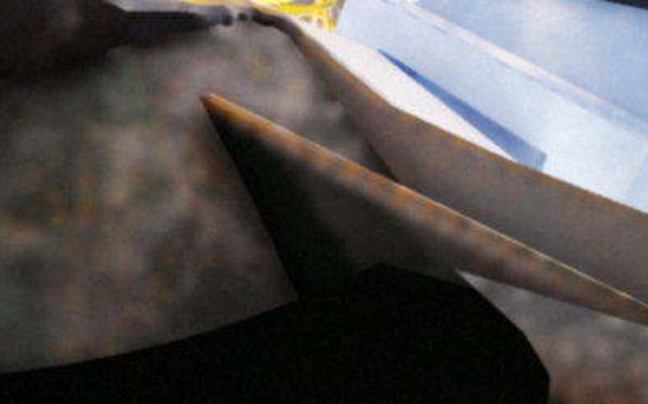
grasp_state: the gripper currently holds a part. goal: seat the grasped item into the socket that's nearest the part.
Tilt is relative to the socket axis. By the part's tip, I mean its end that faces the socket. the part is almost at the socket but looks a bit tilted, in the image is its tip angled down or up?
its tip is angled down.
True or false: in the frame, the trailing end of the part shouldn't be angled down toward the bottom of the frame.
False
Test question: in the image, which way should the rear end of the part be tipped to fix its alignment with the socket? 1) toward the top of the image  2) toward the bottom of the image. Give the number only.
2
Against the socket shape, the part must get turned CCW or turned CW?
CCW
